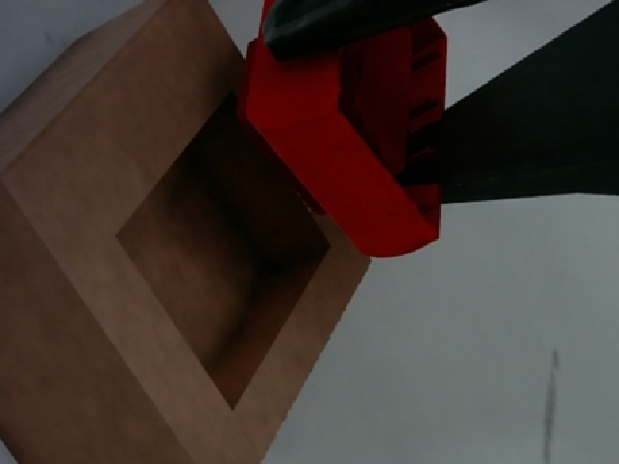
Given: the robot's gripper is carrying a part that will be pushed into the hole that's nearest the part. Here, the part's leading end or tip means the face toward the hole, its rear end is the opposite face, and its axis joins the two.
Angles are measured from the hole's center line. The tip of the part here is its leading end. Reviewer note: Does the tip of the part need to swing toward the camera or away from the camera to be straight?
The tip needs to swing 2° away from the camera.

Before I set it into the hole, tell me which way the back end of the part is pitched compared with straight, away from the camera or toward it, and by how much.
Away from the camera by 2°

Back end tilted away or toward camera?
away

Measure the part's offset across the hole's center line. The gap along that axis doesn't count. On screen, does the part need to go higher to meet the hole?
No

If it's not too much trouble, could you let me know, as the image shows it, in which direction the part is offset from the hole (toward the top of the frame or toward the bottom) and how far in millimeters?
Toward the top of the frame, 13 mm

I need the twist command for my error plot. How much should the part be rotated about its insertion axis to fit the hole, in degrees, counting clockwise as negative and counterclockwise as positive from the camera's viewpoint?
-16°

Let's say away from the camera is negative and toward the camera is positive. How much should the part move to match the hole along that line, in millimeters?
+24 mm
